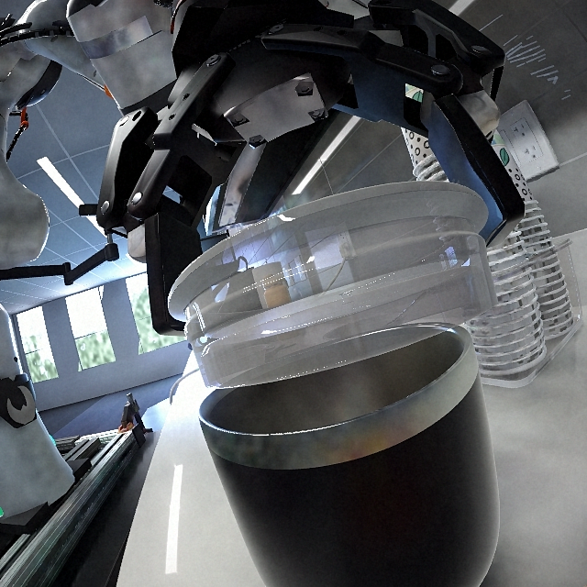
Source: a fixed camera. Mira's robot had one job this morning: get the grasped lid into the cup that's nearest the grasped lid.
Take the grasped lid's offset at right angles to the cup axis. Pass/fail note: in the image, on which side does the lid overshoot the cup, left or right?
Right
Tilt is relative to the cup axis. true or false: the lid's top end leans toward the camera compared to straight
false
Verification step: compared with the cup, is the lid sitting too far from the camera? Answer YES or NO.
NO
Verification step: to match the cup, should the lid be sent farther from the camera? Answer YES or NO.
YES
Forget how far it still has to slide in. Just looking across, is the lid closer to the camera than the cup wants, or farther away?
closer
